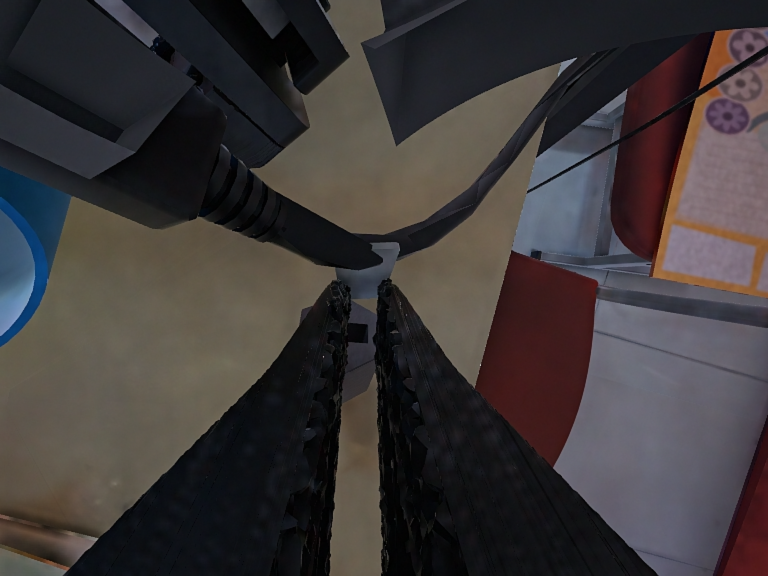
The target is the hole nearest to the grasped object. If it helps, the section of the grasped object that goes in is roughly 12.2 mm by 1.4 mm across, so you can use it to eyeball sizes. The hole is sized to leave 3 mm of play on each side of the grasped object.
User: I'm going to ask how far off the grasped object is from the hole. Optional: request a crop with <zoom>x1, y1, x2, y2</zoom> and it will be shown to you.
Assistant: <zoom>230, 150, 450, 370</zoom>
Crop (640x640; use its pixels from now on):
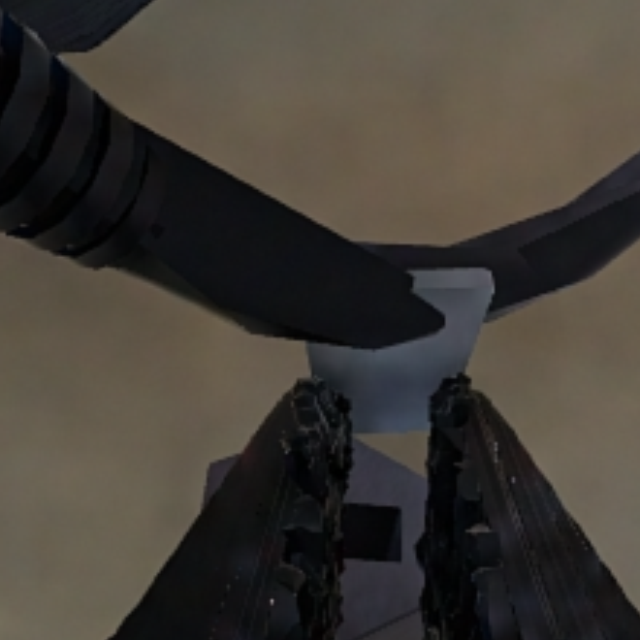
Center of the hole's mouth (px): (322, 528)
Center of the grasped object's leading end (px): (384, 426)
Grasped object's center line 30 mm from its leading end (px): (398, 287)
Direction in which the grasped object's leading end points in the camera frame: [-0.10, 0.32, 0.94]
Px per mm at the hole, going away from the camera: 7.7
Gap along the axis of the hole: 18.6 mm
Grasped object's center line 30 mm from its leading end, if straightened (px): (448, 162)
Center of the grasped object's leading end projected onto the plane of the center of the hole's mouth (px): (359, 529)

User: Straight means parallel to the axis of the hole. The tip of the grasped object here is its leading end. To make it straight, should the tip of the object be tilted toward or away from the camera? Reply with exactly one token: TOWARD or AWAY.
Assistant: TOWARD

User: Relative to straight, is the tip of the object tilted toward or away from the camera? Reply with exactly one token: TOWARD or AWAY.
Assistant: AWAY

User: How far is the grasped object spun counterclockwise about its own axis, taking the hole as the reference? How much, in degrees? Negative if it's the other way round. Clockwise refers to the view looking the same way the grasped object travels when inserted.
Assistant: 6.1

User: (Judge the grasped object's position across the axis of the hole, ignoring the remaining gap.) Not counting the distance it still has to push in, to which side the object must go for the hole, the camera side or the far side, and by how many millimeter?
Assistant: To the camera side, 0.8 mm.

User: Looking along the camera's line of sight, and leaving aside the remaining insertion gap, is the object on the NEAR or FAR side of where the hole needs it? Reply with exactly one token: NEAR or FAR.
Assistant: FAR

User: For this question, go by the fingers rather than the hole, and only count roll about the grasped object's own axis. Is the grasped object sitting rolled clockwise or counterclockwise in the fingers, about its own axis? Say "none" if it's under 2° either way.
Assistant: Counterclockwise

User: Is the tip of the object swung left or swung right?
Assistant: It's swung right.

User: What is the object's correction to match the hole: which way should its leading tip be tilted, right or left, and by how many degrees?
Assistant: Left, 3.2 degrees
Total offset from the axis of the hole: 4.2 mm
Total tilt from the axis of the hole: 22.8°
